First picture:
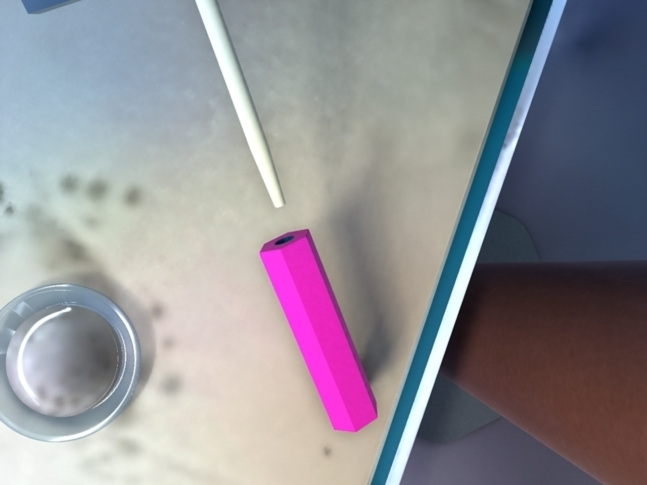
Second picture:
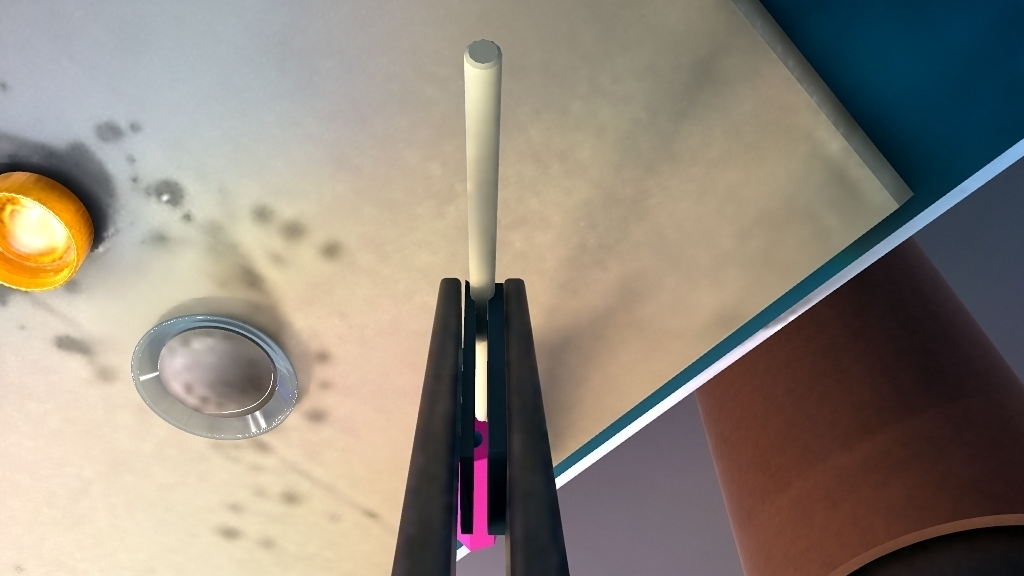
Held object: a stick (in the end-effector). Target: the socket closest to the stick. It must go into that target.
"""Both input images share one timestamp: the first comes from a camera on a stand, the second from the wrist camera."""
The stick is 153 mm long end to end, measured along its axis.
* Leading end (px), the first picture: [280, 205]

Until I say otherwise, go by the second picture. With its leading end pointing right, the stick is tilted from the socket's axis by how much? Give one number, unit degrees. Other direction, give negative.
0
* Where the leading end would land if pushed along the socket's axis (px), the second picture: [482, 432]
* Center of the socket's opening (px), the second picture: [472, 439]
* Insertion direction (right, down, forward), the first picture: [0.35, 0.90, 0.26]
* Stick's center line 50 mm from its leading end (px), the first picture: [213, 19]
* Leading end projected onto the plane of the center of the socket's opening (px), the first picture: [292, 235]

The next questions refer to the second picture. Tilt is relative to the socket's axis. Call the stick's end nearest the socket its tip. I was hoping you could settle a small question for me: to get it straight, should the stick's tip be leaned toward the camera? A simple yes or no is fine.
Yes

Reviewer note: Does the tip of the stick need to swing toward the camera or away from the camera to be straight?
The tip needs to swing 15° toward the camera.

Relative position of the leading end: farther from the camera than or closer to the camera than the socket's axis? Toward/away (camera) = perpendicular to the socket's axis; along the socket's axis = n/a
Farther

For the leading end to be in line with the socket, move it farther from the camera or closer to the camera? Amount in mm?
Closer, 1.9 mm
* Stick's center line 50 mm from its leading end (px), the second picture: [482, 354]

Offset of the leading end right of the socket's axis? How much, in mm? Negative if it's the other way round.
2.9

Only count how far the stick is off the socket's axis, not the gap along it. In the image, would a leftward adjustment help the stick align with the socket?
Yes
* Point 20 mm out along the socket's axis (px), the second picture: [470, 401]
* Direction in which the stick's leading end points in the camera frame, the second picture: [-0.03, 0.41, 0.91]
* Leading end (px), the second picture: [482, 416]
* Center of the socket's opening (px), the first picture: [284, 240]

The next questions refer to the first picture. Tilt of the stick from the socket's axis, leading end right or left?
Left

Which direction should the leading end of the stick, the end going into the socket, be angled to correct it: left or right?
right
